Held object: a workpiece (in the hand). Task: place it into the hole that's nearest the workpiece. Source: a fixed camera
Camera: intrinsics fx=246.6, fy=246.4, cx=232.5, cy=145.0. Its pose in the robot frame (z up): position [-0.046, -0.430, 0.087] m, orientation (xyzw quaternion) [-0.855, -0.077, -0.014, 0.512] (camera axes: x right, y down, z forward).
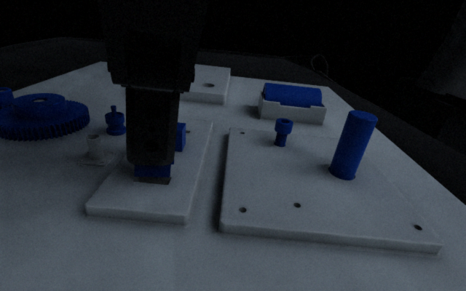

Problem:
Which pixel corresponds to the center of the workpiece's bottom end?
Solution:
(152, 173)
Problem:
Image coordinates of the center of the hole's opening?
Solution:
(152, 179)
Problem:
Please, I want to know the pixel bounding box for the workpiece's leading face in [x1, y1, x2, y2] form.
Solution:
[134, 169, 170, 177]
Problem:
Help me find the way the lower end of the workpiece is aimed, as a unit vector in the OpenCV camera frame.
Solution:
[-0.18, 0.88, 0.44]
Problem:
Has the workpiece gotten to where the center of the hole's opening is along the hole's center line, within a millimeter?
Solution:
no
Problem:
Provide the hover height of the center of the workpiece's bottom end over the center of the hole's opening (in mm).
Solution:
3.9 mm
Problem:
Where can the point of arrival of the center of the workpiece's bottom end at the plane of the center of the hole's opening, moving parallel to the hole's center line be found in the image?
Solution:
(153, 179)
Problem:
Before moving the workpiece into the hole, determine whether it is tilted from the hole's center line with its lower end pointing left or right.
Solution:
left
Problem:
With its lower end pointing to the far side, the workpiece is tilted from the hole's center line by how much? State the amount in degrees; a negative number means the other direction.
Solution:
0
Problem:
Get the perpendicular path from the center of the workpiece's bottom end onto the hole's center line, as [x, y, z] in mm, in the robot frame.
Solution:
[-0.3, -0.1, 0.0]
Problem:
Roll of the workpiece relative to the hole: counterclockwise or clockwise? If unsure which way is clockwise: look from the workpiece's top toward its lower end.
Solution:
counterclockwise
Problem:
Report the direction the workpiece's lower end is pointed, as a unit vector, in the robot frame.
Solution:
[-0.08, -0.04, -1.00]
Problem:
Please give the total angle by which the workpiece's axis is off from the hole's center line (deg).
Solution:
5°
